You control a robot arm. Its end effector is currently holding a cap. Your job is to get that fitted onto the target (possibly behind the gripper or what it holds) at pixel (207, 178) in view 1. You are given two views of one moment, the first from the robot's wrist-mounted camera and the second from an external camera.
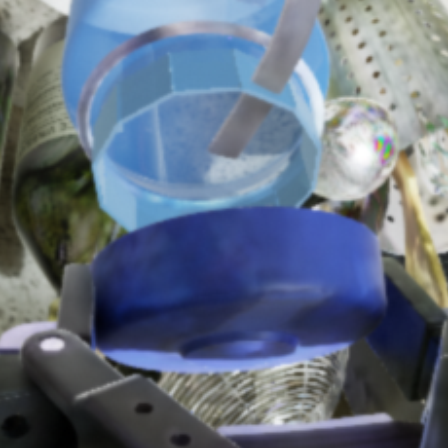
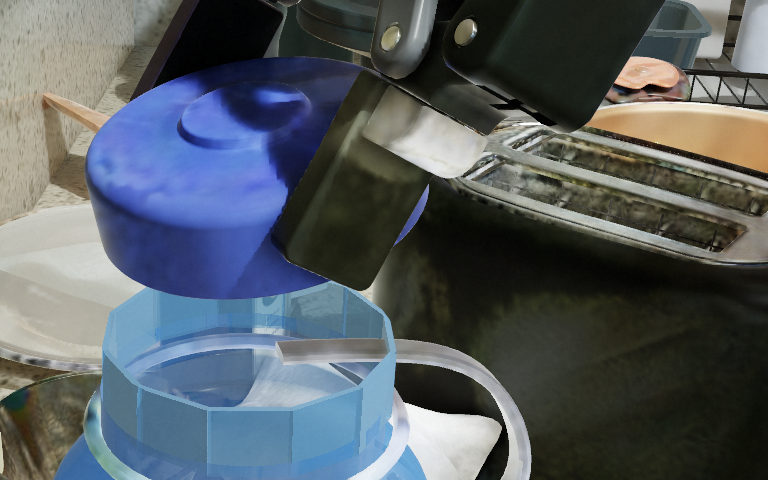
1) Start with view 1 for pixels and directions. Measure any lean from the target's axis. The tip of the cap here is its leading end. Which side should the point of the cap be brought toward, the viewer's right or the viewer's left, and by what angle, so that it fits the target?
The viewer's left, 3°
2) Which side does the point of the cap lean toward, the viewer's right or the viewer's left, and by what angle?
The viewer's right, 3°
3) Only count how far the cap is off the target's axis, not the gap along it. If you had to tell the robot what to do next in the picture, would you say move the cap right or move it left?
I'd say move it left.
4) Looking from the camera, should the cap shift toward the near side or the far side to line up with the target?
Far side
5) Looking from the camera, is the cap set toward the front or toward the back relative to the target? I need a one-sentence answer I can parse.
It is set toward the front.
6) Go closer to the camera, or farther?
Farther.
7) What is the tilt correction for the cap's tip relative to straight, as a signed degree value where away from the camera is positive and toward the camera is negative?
+14°
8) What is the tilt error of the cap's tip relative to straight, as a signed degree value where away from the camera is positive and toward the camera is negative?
-14°
